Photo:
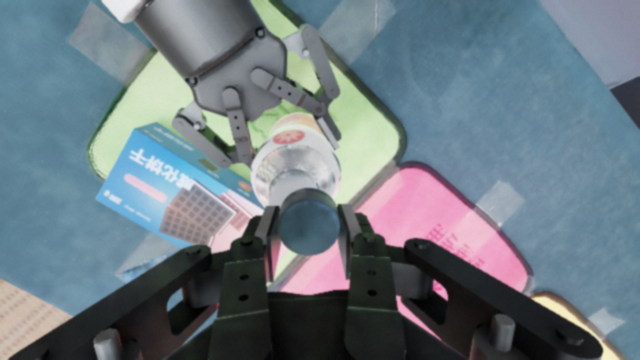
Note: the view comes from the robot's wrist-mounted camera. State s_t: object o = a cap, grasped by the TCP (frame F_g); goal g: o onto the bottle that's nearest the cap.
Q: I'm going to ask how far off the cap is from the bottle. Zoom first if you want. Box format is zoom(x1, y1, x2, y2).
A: zoom(260, 140, 390, 270)
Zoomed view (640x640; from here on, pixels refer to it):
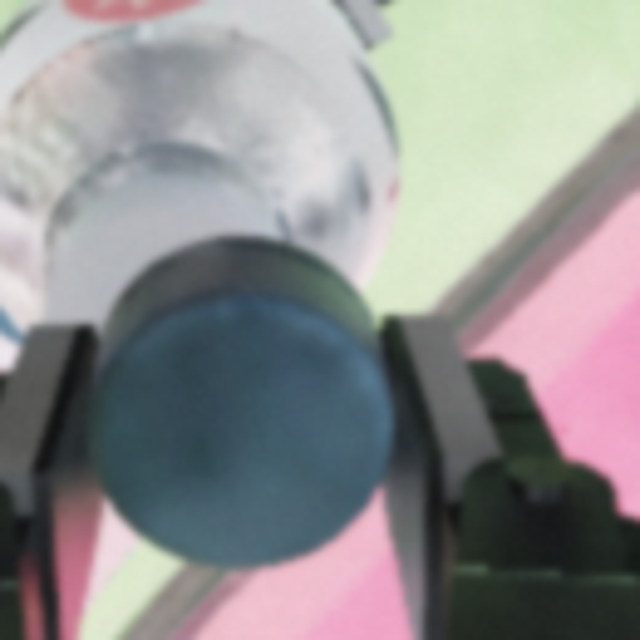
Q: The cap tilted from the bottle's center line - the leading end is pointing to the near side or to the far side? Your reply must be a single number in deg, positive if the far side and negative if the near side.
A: 0
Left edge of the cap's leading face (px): (95, 363)
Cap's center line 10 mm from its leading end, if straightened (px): (241, 408)
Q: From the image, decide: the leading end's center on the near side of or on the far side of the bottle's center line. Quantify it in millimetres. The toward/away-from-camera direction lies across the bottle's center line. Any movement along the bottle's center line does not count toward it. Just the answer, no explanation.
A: 3 mm to the far side
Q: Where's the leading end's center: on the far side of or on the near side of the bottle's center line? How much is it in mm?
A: 3 mm to the far side
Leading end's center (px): (240, 369)
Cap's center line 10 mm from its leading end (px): (240, 408)
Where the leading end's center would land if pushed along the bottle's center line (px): (240, 354)
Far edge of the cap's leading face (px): (233, 498)
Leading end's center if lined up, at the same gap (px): (160, 340)
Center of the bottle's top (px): (162, 325)
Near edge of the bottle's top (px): (166, 210)
